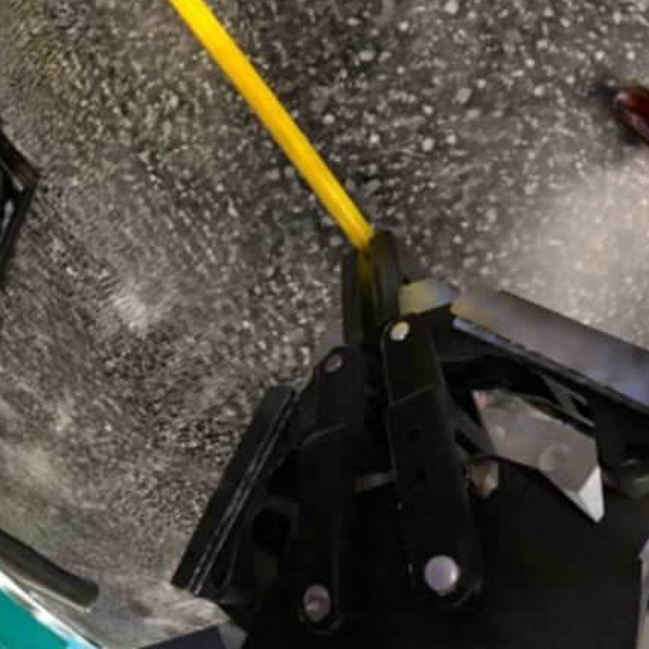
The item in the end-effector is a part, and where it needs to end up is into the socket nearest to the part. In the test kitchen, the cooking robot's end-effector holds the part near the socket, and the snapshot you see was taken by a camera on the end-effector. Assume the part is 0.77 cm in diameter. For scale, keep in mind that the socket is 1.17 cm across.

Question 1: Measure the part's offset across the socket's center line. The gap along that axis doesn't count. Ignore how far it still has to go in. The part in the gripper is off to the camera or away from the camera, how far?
Away from the camera, 2.8 mm.
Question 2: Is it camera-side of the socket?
No.
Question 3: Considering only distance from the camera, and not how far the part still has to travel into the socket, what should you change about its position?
Move it closer to the camera
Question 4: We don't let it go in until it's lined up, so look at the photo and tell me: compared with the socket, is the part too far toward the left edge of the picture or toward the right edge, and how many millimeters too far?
Toward the right edge, 4.5 mm
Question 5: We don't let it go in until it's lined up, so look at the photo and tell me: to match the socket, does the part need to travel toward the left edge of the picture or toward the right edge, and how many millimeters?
Toward the left edge, 4.5 mm
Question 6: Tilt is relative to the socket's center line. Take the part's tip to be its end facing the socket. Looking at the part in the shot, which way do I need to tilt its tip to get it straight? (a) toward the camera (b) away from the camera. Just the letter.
a
